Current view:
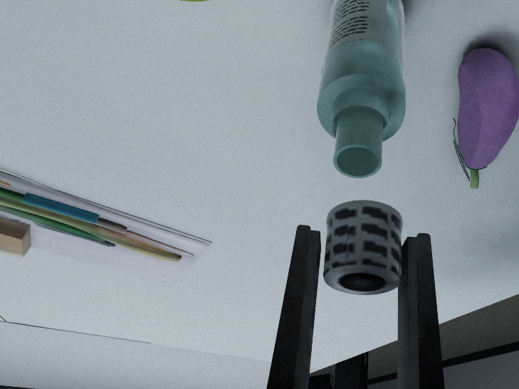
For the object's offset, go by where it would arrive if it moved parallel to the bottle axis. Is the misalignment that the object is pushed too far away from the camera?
No
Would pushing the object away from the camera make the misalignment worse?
No
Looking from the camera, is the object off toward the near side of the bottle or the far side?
Near side
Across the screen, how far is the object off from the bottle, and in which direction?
4.0 mm to the right
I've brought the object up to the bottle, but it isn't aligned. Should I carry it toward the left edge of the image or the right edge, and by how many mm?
The left edge, 4.0 mm
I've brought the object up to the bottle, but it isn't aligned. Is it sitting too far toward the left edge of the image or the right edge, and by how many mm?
The right edge, 4.0 mm
